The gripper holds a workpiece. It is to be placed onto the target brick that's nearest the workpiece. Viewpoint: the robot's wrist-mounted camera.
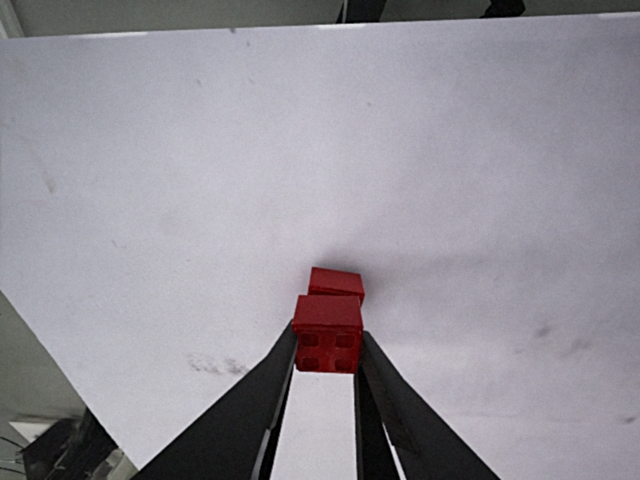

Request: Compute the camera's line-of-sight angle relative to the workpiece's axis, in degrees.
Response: 45°

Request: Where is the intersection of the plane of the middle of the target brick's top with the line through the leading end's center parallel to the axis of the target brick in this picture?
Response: (327, 313)

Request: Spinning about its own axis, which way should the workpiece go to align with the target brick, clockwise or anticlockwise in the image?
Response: It should go clockwise.

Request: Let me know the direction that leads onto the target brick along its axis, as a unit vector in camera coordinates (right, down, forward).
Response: [0.05, -0.40, 0.91]

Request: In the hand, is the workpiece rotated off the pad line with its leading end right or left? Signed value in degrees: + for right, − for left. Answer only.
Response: -1

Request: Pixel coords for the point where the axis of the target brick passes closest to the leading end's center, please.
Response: (332, 318)

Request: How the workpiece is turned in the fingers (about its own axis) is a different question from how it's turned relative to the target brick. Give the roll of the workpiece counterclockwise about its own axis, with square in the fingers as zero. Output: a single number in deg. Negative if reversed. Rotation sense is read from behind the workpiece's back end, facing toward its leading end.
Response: +9

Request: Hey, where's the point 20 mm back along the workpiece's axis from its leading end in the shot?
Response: (327, 351)

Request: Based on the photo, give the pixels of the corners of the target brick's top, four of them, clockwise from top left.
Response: (310, 289), (363, 297), (352, 335), (303, 328)

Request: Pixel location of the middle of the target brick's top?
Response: (332, 313)

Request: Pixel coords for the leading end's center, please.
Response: (327, 318)

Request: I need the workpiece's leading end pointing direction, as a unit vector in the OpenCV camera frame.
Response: [0.05, -0.41, 0.91]

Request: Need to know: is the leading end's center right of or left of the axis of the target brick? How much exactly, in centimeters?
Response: Left, 0.2 cm

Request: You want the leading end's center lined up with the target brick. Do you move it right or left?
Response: Right

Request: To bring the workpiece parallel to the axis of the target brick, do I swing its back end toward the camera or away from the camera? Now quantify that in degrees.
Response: 0°

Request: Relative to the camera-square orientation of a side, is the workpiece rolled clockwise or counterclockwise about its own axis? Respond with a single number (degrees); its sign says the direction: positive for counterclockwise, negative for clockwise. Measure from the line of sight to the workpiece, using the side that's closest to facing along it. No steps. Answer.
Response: 0
